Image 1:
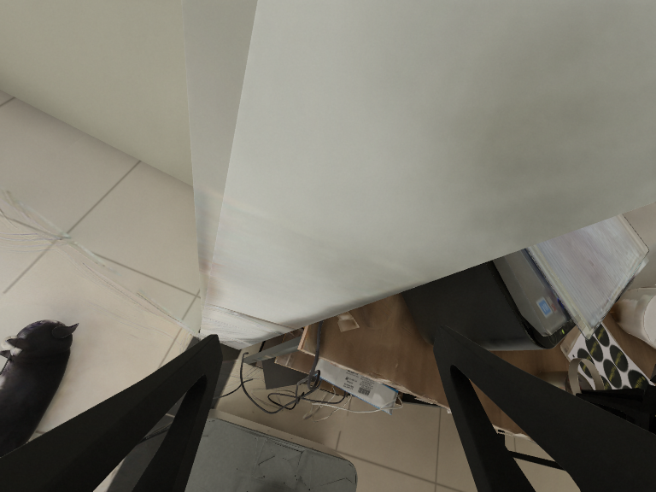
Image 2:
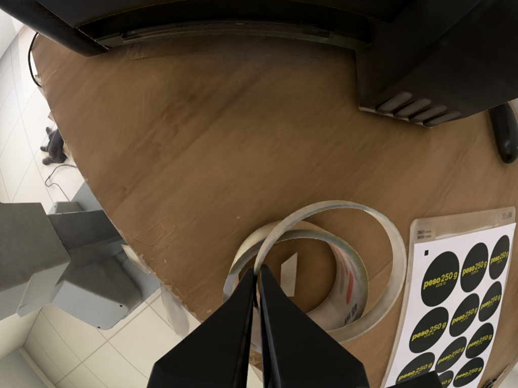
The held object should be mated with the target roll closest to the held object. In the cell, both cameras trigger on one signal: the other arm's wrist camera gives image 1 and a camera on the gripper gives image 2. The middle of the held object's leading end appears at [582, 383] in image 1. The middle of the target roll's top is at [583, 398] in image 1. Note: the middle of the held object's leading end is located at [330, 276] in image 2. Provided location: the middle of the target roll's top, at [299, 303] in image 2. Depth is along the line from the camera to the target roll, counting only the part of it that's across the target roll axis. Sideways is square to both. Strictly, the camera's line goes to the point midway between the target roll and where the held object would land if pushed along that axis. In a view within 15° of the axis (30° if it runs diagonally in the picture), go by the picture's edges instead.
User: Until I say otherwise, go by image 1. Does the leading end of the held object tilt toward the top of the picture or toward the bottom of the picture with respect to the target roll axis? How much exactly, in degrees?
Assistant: 5 degrees up

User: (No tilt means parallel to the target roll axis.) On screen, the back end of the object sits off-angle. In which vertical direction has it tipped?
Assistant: Down

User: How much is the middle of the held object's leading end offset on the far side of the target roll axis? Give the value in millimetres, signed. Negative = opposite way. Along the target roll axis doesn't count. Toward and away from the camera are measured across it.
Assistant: 4

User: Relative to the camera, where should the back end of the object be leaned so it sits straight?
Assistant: Toward the camera

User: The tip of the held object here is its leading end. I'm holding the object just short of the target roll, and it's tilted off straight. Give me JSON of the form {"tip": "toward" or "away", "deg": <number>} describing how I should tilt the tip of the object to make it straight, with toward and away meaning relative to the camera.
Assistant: {"tip": "away", "deg": 3}
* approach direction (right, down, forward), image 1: [-0.40, 0.39, 0.83]
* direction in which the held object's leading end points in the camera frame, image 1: [-0.43, 0.30, 0.85]
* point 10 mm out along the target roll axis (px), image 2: [302, 311]
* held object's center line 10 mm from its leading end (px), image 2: [335, 284]
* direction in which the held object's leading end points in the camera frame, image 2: [0.01, -0.09, 1.00]
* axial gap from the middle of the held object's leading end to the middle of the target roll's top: 5 mm
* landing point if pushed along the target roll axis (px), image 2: [327, 273]
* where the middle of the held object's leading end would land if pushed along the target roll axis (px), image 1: [579, 383]

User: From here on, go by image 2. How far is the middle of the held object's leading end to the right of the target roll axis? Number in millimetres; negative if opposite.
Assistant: 23

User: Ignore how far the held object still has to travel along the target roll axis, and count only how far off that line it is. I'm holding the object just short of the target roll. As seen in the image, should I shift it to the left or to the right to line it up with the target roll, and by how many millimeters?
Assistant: To the left, 23 mm
